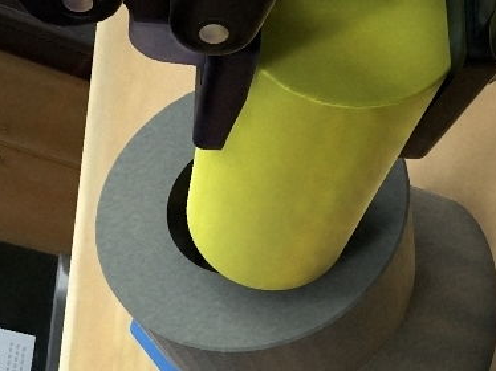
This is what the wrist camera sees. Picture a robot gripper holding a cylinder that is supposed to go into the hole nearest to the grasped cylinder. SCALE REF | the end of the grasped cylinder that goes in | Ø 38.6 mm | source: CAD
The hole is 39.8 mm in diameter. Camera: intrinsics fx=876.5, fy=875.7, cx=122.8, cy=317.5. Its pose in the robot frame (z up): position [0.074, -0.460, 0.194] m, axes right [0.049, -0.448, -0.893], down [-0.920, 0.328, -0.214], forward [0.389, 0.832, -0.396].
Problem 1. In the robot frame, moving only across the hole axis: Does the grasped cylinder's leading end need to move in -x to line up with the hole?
no
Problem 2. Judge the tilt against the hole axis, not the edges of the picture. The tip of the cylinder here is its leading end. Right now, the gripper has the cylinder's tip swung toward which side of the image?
Left
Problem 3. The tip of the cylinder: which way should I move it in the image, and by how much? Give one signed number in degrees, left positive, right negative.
-18°
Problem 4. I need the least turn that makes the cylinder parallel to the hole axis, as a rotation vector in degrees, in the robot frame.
[-20, 2, 2]
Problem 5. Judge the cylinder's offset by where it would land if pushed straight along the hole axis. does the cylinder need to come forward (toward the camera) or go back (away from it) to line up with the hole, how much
back, 10.7 mm
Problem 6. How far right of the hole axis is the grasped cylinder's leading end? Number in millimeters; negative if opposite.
+4.3
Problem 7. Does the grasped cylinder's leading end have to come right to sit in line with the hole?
no
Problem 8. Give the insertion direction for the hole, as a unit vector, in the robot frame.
[0.00, 0.70, -0.71]
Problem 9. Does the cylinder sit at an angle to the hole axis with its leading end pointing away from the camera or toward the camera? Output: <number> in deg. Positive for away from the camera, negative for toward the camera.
+9
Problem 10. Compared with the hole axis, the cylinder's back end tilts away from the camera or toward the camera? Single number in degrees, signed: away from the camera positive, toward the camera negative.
-9
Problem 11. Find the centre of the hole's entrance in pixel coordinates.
(243, 202)
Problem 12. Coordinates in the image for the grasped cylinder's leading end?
(267, 215)
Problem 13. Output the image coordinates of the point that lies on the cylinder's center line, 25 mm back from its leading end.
(287, 161)
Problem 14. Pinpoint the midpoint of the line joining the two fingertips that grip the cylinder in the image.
(306, 109)
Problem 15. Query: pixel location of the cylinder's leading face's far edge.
(243, 145)
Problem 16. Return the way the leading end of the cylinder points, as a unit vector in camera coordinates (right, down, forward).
[-0.02, 0.34, 0.94]
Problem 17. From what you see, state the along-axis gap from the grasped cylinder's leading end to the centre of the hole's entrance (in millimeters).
7.7
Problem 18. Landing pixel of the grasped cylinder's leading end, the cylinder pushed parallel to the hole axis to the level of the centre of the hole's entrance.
(272, 230)
